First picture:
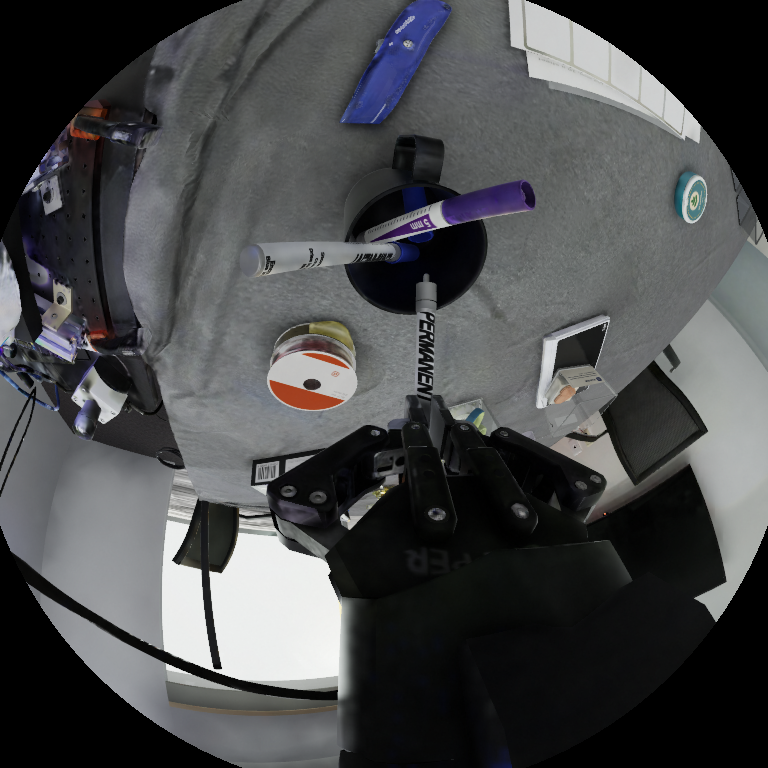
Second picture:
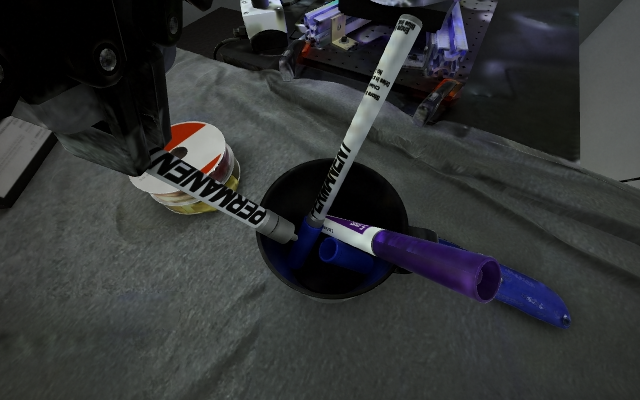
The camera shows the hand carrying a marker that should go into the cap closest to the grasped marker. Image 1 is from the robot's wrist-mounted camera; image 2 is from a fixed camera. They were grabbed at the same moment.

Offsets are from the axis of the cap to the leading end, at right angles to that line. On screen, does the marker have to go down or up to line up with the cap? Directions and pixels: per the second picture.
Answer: Up

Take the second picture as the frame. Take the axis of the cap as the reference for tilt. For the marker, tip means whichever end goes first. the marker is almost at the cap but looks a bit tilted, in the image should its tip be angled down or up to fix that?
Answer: its tip should be angled up.

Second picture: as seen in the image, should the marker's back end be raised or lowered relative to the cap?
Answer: it should be lowered.

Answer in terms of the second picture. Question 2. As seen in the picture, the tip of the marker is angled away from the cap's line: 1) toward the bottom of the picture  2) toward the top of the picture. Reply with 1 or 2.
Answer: 1

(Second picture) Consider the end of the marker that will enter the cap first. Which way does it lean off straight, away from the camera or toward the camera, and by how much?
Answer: Toward the camera, 4°

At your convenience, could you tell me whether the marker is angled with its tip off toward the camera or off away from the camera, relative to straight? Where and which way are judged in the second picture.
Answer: Toward
